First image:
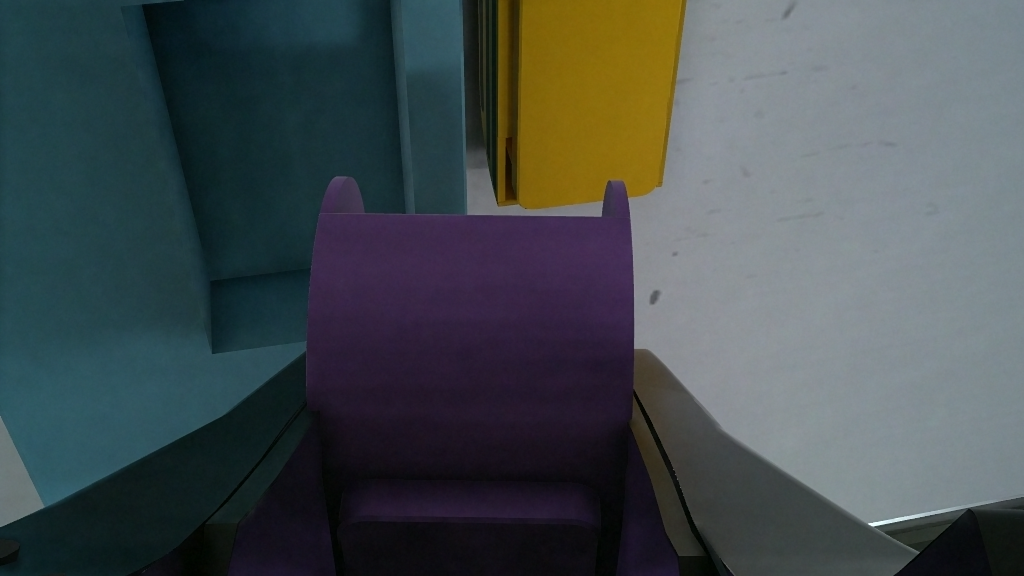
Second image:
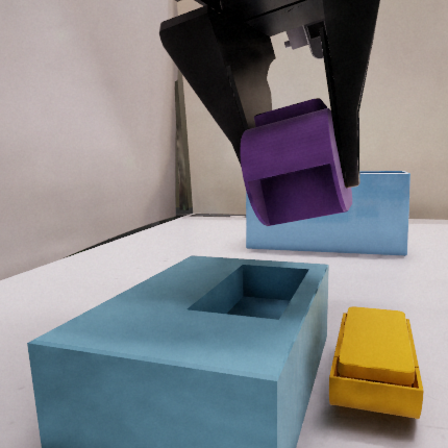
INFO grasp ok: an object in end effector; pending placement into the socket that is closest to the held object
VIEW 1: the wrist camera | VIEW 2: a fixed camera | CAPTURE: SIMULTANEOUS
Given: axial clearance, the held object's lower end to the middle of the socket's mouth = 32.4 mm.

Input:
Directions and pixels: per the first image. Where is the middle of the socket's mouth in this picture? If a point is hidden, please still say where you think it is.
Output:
[294, 189]
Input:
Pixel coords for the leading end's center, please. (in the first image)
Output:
[484, 306]
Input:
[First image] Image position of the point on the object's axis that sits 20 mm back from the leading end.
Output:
[479, 423]
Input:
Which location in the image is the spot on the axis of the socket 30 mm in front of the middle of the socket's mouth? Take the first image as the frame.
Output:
[308, 333]
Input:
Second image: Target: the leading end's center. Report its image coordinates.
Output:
[311, 214]
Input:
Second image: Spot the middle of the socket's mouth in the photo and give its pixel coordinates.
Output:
[256, 286]
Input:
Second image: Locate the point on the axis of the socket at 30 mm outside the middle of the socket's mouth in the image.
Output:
[256, 219]
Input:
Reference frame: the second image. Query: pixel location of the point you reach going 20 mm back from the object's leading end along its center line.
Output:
[302, 167]
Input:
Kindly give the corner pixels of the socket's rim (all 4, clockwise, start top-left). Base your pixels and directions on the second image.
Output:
[186, 309], [242, 264], [309, 269], [278, 319]
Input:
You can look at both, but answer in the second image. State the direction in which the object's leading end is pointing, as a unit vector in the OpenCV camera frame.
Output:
[0.21, 0.97, 0.12]
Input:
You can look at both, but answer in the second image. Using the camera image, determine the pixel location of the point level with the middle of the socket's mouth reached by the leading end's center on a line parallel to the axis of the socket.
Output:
[310, 288]
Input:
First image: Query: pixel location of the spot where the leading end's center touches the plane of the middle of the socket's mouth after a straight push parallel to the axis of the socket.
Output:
[446, 155]
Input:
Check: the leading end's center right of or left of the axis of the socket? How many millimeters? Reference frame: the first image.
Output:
24 mm right
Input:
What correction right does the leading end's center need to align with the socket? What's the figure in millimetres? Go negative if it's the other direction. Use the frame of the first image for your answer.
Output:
-24
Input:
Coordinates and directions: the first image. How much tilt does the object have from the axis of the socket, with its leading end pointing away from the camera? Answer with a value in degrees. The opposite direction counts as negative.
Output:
2
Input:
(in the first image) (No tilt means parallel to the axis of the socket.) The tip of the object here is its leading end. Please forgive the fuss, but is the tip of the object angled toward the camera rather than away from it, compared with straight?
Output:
No
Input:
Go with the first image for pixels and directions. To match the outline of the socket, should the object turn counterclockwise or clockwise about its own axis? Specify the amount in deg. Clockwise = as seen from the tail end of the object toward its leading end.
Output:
0°
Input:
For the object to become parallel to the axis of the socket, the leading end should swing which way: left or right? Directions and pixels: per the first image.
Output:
Left
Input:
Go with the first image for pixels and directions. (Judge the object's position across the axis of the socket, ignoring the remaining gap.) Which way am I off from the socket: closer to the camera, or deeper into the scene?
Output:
Closer to the camera.
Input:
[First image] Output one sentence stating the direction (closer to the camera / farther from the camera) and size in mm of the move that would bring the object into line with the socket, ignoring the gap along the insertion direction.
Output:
Move it 2 mm farther from the camera.
